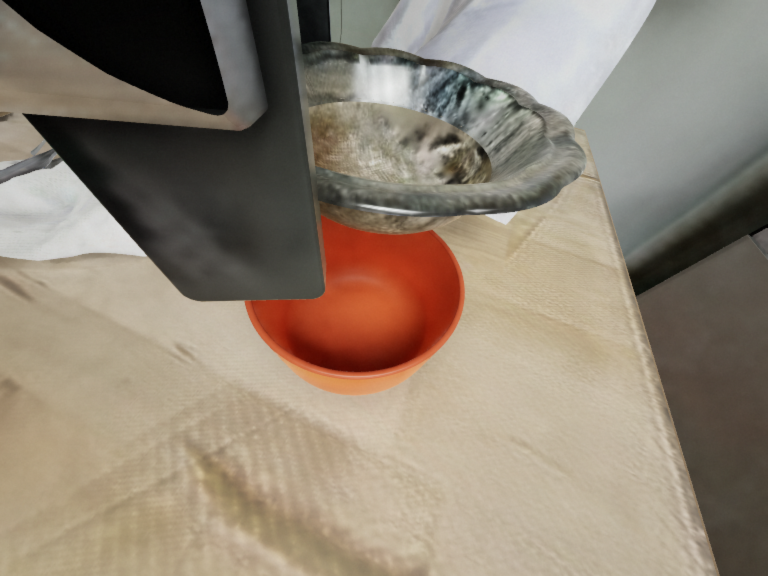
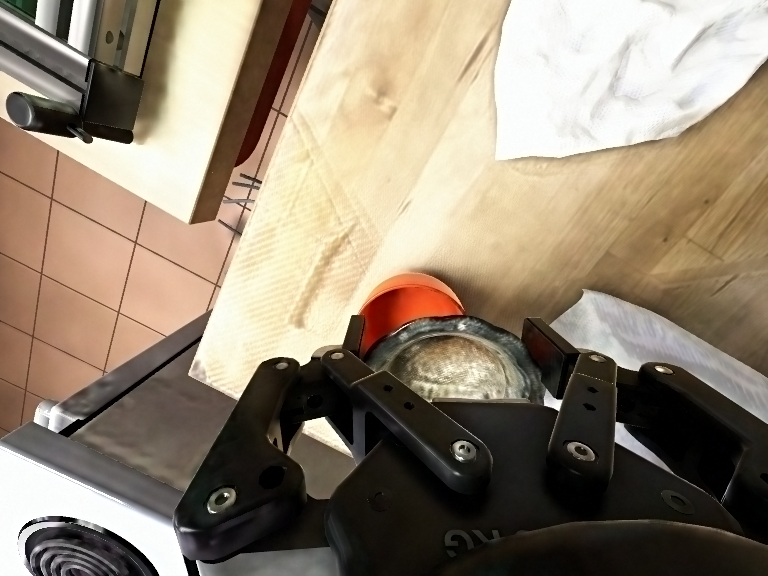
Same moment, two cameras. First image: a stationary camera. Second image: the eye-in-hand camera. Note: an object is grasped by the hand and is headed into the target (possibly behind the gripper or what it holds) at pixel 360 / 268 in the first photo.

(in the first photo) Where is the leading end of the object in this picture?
(381, 196)

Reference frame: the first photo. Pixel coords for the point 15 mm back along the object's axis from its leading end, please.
(386, 150)

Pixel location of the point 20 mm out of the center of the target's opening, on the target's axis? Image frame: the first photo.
(362, 222)

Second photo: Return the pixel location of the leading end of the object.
(441, 369)

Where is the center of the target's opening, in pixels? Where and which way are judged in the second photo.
(411, 342)

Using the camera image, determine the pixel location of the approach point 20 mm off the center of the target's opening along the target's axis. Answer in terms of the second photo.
(410, 359)

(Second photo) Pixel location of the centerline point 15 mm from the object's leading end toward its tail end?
(444, 386)

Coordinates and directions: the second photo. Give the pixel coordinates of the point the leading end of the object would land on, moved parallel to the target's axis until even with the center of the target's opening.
(439, 354)

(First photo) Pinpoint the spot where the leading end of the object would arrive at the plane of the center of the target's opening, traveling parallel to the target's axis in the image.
(377, 233)

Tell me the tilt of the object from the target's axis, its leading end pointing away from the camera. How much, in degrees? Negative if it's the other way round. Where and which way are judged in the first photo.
0

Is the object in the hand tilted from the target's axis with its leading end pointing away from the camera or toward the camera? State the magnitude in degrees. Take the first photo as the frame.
0°

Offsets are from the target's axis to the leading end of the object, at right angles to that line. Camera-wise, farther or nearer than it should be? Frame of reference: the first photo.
Farther

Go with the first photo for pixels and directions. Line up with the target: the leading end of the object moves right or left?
left

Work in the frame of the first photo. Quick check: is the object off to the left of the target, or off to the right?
It's off to the right.

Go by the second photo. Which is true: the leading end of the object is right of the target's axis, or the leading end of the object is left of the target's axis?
right

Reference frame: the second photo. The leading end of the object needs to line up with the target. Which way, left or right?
left
